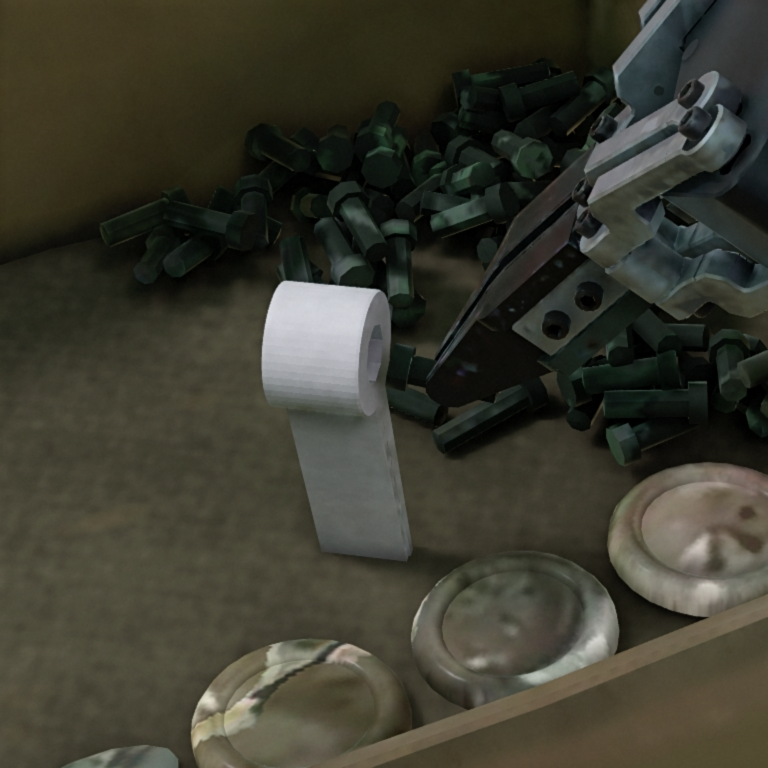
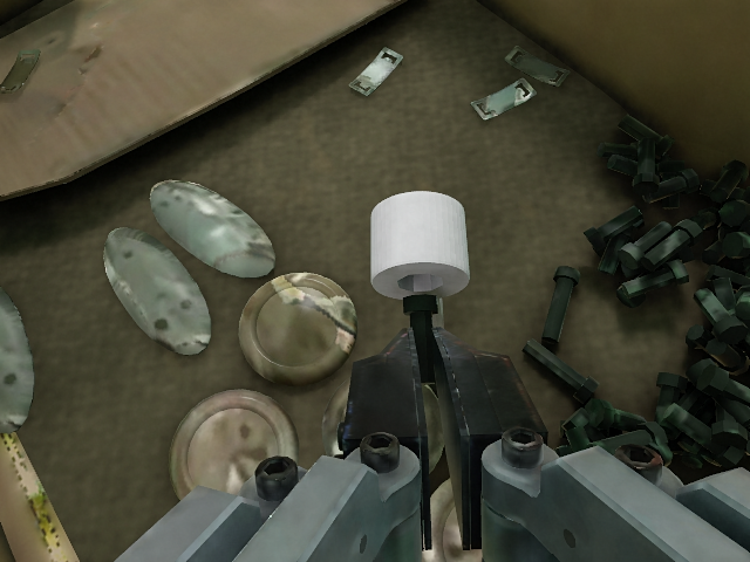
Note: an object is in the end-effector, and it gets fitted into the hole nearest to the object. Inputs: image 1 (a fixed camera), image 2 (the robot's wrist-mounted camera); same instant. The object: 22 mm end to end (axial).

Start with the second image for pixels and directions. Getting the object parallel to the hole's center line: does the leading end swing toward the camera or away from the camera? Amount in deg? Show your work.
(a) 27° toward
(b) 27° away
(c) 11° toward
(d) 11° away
Leading end at (420, 297)
20 mm back along its center line: (424, 377)
If it were straight, that would be at (423, 374)
The difference has a component of 3.5 px away from the camera
At about 0.95 px/mm, that's 3.5 / 0.95 = 3.7 mm
Its rear end leans asin(3.7 / 20) = 11° that way, so its leading end points toward the camera
Answer: d
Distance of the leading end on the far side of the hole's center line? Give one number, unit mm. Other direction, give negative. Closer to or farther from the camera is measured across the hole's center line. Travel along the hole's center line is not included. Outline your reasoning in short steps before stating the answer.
The second image: leading end at (420, 297), hole at (420, 283)
The first image: leading end at (390, 365), hole at (374, 353)
Let g be the gap along the axis, d the offset away from the second image's camera, and s the offset to the right in the second image
s ≈ -0.2 mm
In the second image it looks 3.8 mm out along the axis: 0.92 g + 0.39 d = 3.8
In the first image it looks 1.9 mm across the axis (down is positive): 0.7 d - 0.71 s = 1.9
Solving: g = 3.1 mm, d = 2.5 mm
Answer: 2.5
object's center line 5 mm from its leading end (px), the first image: (415, 370)
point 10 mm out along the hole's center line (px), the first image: (424, 358)
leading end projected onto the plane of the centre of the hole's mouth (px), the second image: (419, 287)
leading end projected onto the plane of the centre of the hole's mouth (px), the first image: (375, 363)
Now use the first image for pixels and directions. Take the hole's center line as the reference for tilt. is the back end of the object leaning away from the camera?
yes
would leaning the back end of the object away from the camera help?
no
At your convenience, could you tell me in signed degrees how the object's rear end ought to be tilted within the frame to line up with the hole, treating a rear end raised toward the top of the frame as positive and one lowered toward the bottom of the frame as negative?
+7°
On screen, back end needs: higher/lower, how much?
Higher, 7°
